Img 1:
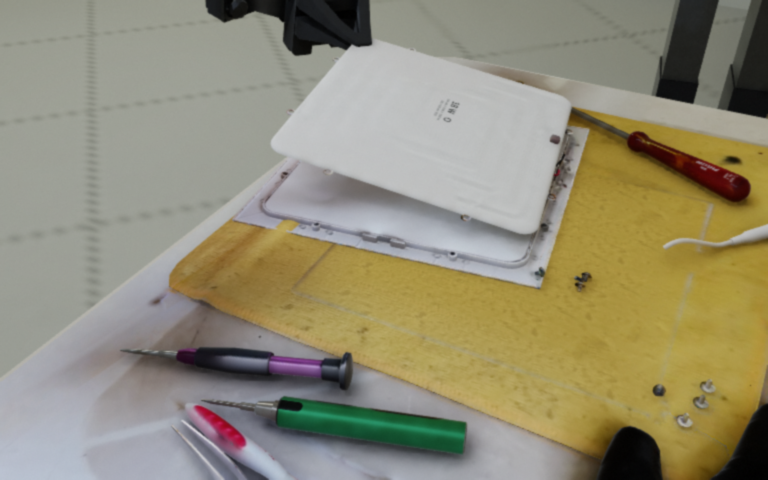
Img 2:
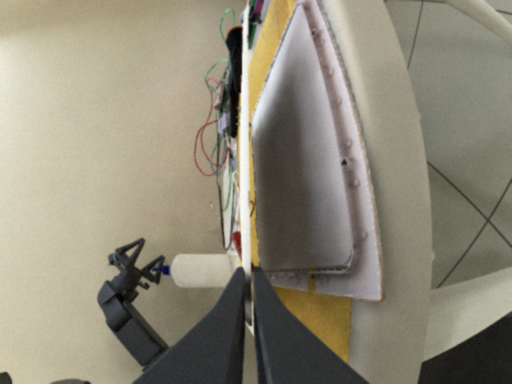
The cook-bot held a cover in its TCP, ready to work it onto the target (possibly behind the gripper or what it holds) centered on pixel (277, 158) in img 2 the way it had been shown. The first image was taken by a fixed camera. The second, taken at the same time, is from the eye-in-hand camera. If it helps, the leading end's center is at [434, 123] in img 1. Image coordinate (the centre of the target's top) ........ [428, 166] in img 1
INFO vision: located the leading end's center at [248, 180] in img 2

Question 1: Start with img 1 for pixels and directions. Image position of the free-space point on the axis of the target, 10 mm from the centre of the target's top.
[428, 155]
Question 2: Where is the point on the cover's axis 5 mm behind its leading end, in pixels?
[436, 117]
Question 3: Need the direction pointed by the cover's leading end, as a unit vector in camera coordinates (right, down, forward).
[-0.15, 0.73, 0.67]
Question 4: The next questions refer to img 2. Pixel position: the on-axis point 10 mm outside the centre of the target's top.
[265, 157]
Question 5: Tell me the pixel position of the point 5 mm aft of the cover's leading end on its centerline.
[242, 180]
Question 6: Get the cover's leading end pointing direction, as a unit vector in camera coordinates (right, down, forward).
[1.00, -0.01, 0.03]
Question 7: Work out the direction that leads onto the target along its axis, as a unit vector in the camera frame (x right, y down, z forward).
[0.98, 0.01, 0.21]
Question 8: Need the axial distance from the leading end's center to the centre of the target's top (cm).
2.6 cm
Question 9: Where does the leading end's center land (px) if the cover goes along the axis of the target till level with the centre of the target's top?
[279, 180]
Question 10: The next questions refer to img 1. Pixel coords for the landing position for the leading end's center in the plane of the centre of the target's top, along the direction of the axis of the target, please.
[433, 153]
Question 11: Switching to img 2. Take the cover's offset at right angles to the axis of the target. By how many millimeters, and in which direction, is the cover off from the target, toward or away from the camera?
10 mm toward the camera
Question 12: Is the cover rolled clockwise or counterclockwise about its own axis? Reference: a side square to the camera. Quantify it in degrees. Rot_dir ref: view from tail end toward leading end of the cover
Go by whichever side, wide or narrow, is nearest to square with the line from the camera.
Counterclockwise, 21 degrees
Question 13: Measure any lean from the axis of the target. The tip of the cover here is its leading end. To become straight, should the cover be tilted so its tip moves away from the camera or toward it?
It should be tilted so its tip moves away from the camera.
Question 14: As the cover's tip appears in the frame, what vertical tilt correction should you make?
Tip tilted down
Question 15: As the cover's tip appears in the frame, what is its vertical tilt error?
Tip tilted up
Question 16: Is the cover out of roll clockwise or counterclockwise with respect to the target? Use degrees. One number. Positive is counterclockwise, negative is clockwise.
1
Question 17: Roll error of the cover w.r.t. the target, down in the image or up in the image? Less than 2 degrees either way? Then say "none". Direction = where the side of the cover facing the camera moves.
none
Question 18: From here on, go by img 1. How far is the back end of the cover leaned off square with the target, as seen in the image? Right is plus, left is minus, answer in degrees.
9°
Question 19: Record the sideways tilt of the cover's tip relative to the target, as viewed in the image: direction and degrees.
Left, 9°
